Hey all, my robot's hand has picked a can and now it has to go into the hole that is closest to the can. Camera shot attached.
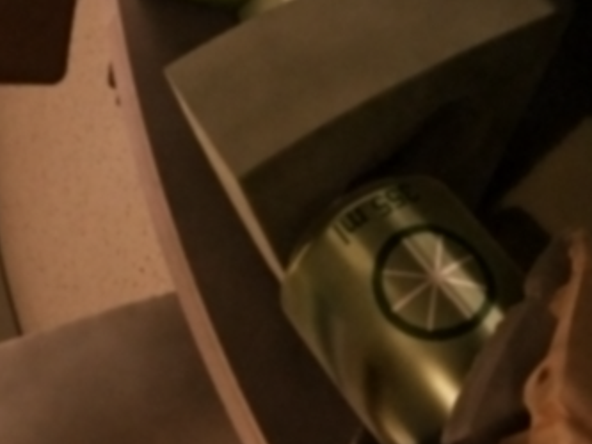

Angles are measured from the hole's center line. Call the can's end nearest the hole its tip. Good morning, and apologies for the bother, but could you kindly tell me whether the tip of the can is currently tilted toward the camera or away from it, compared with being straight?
Away
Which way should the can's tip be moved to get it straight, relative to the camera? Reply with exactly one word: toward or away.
toward
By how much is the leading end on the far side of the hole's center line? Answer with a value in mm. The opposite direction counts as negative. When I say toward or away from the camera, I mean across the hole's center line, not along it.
-6.9
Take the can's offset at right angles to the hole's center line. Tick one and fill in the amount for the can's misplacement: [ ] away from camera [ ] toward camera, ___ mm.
Toward camera, 6.9 mm
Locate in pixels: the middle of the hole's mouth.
x=416, y=170
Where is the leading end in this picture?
x=351, y=232
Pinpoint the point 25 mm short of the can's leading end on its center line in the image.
x=397, y=289
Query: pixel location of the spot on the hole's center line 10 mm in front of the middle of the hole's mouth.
x=434, y=191
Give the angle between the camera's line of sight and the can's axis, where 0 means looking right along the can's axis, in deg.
65
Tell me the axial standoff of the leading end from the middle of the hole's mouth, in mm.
4.8
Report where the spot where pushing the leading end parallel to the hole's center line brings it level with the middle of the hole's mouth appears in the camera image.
x=343, y=221
